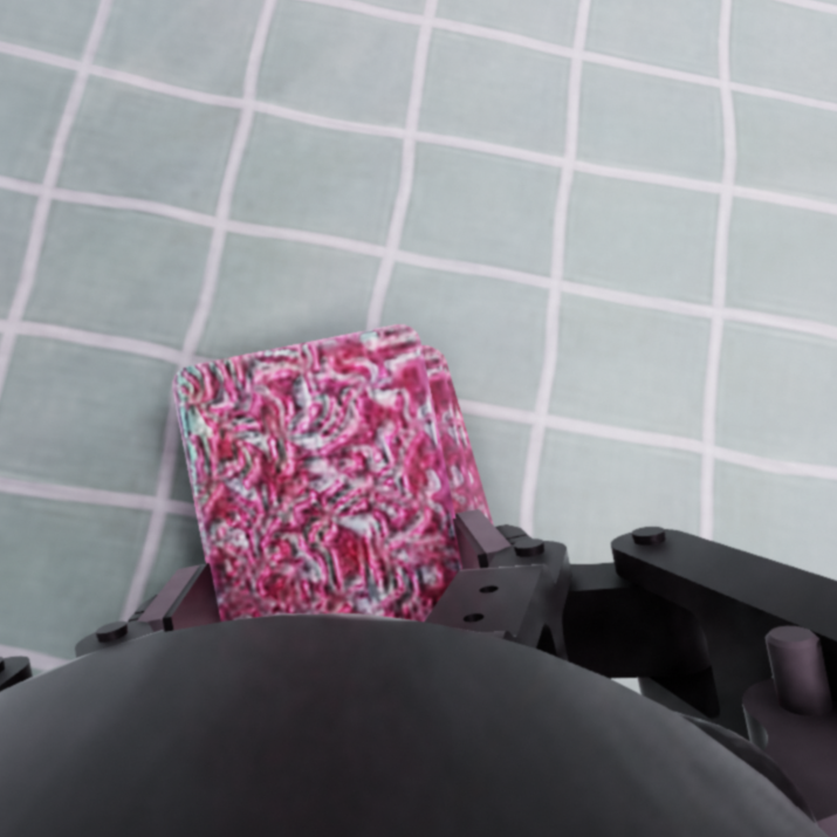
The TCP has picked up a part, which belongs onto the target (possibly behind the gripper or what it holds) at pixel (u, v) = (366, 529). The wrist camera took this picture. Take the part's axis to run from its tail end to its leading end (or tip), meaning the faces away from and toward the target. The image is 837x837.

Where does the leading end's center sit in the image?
[374, 527]

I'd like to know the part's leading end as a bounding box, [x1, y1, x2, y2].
[260, 320, 493, 731]

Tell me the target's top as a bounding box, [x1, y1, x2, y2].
[222, 341, 519, 746]

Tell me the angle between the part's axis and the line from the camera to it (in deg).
16

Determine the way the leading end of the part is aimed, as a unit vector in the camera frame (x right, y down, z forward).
[0.13, -0.01, 0.99]

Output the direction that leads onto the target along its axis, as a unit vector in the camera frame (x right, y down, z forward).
[-0.08, 0.24, 0.97]

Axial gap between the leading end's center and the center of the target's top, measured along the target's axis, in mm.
Unclear when looking along the axis: about 4 to 24 mm. A side view would help.

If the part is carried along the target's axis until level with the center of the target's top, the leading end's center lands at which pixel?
[365, 527]

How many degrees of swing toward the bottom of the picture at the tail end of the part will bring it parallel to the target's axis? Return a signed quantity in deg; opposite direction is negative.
-15

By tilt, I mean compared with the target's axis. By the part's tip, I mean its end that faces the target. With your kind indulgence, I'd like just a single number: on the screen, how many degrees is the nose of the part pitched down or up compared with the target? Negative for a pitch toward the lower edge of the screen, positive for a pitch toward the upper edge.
+15°

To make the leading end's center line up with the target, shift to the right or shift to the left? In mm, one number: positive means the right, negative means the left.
0.1

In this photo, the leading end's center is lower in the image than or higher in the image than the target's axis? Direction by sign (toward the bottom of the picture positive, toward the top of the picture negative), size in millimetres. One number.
-0.4

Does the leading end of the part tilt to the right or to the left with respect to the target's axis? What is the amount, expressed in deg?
12° right

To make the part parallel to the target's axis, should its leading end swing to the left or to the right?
left

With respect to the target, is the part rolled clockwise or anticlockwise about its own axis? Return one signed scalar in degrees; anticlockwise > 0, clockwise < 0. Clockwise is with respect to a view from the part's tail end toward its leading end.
0
